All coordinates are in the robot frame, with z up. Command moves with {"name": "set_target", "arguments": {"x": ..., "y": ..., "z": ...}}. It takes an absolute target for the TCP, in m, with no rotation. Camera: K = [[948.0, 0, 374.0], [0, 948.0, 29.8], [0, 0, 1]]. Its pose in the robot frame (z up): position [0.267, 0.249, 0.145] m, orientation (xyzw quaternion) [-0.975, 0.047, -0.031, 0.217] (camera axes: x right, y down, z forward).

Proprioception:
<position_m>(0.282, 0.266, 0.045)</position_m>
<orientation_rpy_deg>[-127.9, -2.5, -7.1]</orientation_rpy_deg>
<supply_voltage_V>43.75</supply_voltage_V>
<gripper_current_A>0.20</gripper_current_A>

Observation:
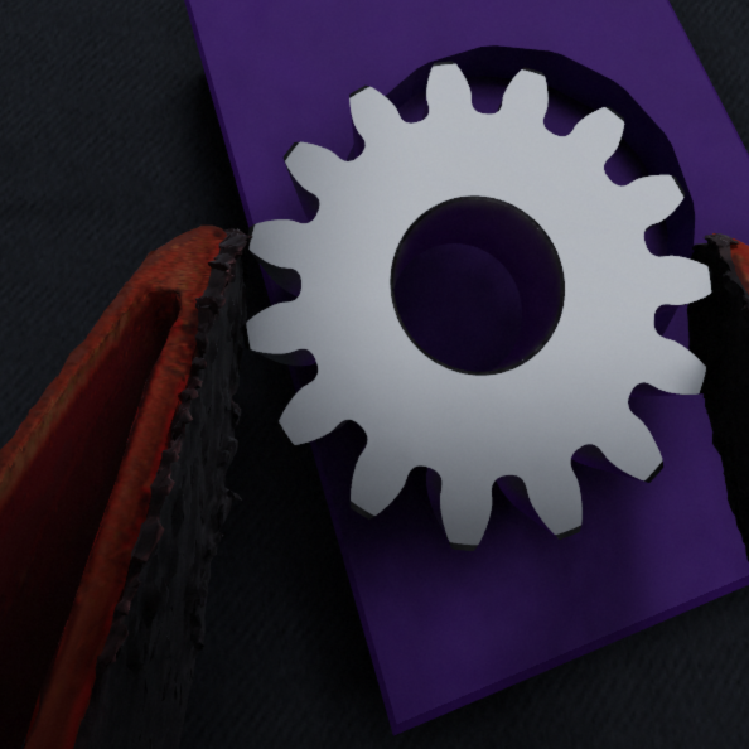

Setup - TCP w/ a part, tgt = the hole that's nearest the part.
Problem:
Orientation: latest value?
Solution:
[-127.9, -2.5, -7.1]

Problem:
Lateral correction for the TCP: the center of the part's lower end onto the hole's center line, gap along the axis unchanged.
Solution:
{"name": "set_target", "arguments": {"x": 0.293, "y": 0.279, "z": 0.045}}

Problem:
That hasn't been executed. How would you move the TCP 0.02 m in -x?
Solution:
{"name": "set_target", "arguments": {"x": 0.262, "y": 0.266, "z": 0.045}}
